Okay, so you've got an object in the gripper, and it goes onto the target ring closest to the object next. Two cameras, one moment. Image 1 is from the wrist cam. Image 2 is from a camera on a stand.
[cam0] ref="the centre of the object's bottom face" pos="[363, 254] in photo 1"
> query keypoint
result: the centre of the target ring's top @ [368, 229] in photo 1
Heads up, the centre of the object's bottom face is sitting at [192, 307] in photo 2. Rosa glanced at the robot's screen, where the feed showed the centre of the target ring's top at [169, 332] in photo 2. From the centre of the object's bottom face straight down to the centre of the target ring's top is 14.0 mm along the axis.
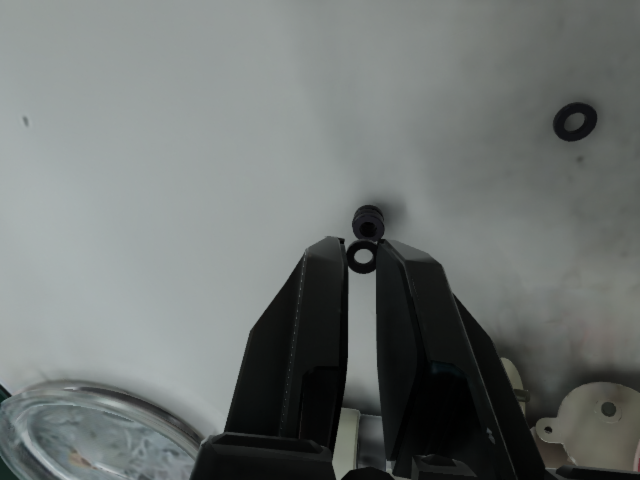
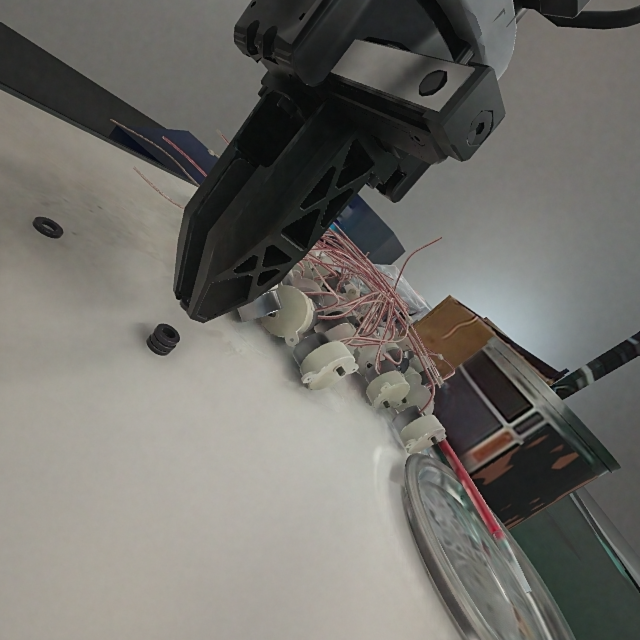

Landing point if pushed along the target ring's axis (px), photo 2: [168, 333]
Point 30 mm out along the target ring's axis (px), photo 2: [221, 276]
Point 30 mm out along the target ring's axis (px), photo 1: [358, 293]
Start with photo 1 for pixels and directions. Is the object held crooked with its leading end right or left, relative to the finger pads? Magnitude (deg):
Can't tell exactly from this view: probably between 21° left and 8° right. I'd look again from closer, or from another side.
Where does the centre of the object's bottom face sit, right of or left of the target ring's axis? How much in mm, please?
Left, 0.3 mm
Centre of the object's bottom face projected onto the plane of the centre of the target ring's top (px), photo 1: [367, 229]
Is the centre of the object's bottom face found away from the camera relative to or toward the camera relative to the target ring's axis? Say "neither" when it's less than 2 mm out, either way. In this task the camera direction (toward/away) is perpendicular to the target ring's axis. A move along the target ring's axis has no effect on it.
neither
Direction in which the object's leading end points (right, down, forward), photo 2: [-0.53, 0.77, 0.35]
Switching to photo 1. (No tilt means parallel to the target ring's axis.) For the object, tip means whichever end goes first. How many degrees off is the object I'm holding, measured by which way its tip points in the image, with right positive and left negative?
-6°
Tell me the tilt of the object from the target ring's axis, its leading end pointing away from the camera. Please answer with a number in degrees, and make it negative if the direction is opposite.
12
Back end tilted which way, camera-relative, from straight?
Toward the camera.
